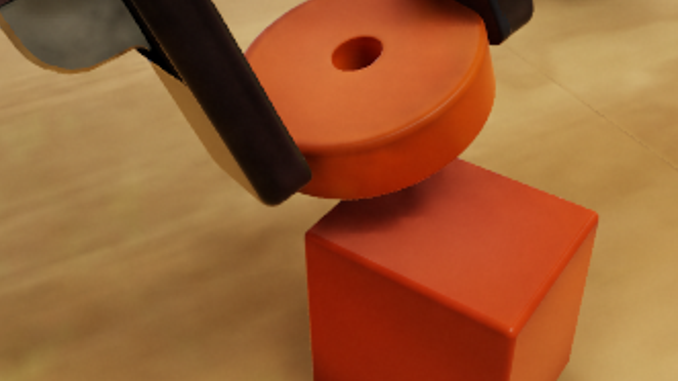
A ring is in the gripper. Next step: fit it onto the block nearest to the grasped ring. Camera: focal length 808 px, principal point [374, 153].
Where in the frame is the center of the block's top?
[453, 220]

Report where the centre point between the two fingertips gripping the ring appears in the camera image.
[378, 99]

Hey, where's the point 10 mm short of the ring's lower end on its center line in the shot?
[353, 54]

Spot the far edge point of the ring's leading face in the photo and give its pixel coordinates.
[373, 30]

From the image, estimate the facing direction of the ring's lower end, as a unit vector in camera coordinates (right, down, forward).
[0.25, 0.68, 0.69]

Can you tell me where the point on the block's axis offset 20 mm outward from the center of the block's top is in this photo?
[462, 99]

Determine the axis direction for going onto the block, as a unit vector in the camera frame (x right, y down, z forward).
[0.00, 0.81, 0.59]

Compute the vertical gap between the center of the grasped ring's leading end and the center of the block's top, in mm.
9.5 mm

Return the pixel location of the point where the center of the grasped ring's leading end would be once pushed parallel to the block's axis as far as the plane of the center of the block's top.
[371, 157]

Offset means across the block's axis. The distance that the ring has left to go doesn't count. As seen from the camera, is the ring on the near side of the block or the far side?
far

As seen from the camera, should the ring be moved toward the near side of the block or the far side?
near

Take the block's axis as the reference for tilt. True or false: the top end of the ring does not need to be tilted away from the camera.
False

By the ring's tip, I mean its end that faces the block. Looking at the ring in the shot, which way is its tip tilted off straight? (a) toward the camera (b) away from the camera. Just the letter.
b

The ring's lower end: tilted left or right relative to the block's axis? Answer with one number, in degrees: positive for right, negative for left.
14
